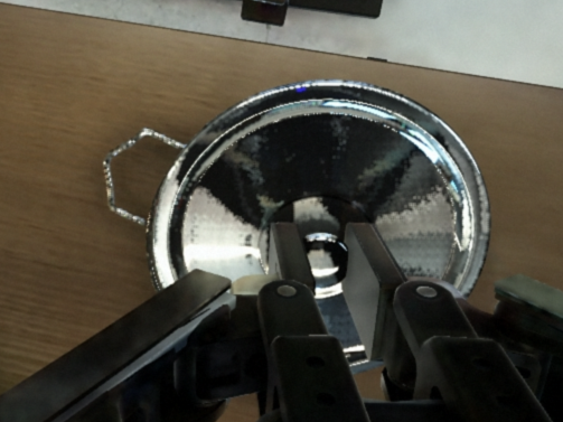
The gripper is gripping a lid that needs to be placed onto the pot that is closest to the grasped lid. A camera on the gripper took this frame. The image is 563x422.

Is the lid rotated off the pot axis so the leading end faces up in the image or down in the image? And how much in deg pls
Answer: Up, 13.4 degrees

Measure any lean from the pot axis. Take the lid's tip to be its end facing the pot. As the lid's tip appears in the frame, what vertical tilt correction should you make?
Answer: Tip tilted down

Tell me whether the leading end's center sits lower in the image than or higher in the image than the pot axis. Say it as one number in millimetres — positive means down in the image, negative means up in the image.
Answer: -11.1

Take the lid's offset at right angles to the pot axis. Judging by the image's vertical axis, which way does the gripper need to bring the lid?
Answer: Down

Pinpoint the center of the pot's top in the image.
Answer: [278, 248]

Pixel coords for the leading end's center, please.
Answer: [315, 243]

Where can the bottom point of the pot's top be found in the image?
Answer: [274, 375]

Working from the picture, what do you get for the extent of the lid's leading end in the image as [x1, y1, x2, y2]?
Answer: [152, 78, 488, 373]

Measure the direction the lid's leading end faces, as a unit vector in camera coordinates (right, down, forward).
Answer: [0.08, -0.41, 0.91]

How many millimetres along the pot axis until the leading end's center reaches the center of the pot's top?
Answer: Hard to tell from nearly end-on: roughly 28 to 51 mm. A side view would settle it.

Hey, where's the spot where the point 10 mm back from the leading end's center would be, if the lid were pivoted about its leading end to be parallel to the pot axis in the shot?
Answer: [318, 251]

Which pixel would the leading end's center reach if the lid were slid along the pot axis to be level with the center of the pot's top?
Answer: [306, 219]

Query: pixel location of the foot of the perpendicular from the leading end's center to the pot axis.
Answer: [282, 277]
